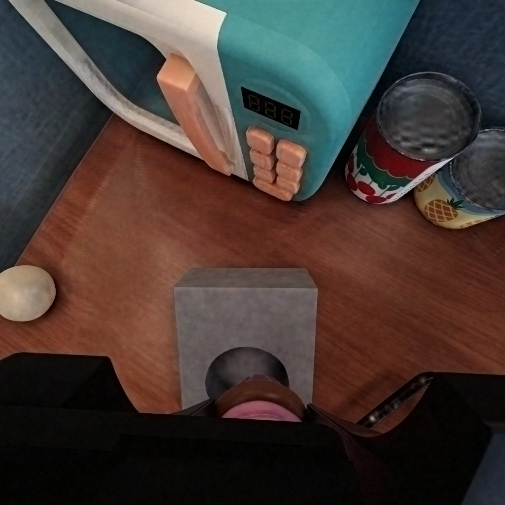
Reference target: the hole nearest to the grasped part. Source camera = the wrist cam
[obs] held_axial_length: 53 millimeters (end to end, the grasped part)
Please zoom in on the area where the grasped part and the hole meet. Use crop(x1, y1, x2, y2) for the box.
crop(150, 275, 380, 505)
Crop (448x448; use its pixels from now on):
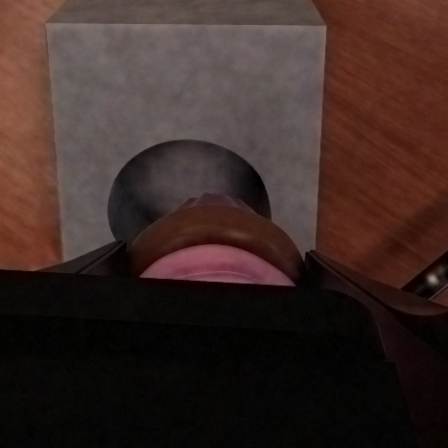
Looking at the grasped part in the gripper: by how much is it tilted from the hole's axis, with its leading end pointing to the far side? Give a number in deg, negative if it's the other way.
-1
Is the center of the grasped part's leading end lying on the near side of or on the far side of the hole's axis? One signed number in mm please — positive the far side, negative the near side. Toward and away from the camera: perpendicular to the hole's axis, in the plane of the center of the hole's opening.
-0.6
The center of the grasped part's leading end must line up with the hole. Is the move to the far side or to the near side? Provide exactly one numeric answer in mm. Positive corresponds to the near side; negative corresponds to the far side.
-0.6
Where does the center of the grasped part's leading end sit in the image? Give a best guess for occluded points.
(214, 227)
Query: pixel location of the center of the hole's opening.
(189, 214)
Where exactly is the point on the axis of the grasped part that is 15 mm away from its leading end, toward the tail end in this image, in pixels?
(214, 267)
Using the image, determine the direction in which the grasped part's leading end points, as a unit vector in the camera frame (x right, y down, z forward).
[0.03, -0.23, 0.97]
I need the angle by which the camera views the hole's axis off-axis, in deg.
40°
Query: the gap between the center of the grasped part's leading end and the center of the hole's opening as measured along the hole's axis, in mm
5.8 mm
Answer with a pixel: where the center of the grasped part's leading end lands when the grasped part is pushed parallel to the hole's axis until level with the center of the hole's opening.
(214, 214)
